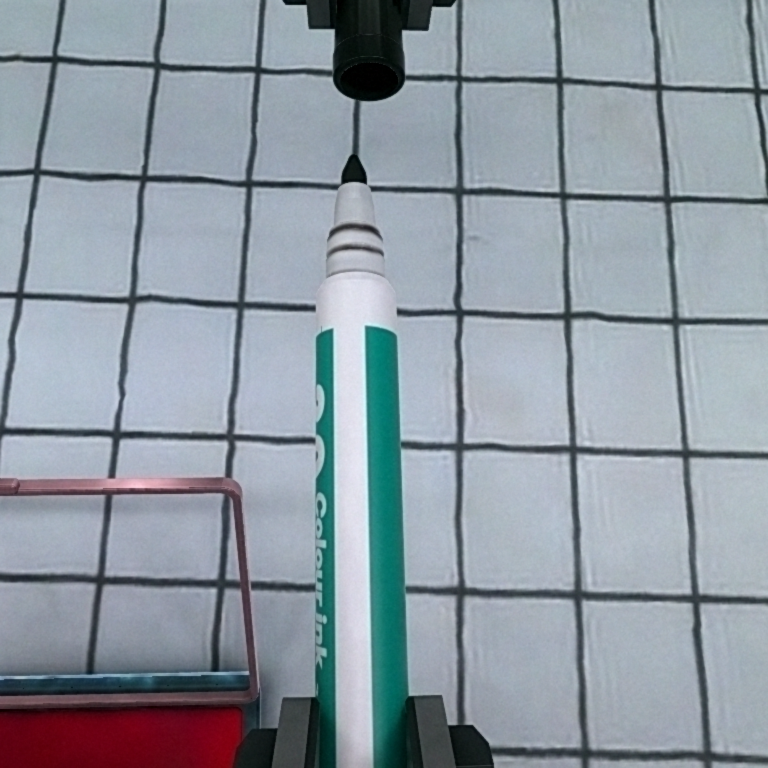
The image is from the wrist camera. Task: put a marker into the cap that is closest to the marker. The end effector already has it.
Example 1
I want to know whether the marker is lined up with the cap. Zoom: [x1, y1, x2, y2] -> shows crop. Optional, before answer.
[220, 0, 580, 360]
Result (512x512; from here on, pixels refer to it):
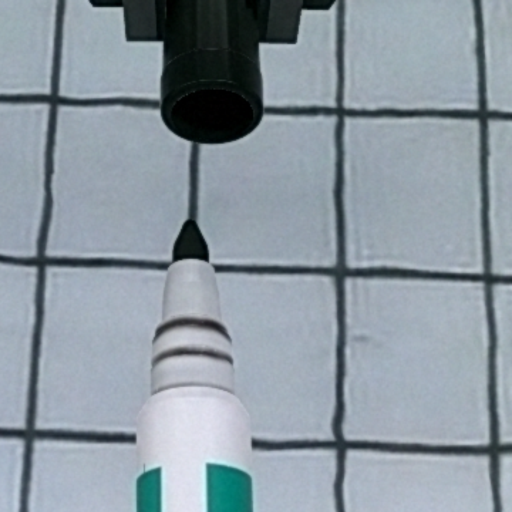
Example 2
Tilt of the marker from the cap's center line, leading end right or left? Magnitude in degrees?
Left, 0.2°
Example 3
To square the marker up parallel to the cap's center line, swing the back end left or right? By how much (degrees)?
Left, 0.2°
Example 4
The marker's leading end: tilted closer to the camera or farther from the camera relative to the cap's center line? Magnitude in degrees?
Closer, 1.0°
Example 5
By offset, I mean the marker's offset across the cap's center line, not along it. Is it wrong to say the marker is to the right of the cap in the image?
Yes
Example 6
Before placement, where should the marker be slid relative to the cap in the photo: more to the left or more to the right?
It should be slid more to the right.
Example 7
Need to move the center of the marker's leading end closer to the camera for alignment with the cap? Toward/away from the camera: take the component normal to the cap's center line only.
No
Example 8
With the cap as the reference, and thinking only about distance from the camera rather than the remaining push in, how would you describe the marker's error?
Closer to the camera than the target
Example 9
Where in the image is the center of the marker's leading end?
[190, 221]
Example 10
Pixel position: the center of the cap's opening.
[212, 115]
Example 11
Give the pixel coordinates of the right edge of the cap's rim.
[253, 115]
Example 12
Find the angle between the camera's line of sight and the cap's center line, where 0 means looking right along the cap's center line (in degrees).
54.1°
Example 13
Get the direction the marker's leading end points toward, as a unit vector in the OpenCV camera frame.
[-0.02, -0.96, 0.28]
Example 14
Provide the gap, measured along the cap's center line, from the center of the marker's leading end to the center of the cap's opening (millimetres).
20.9 mm
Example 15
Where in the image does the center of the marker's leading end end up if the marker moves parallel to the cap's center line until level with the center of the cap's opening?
[188, 100]
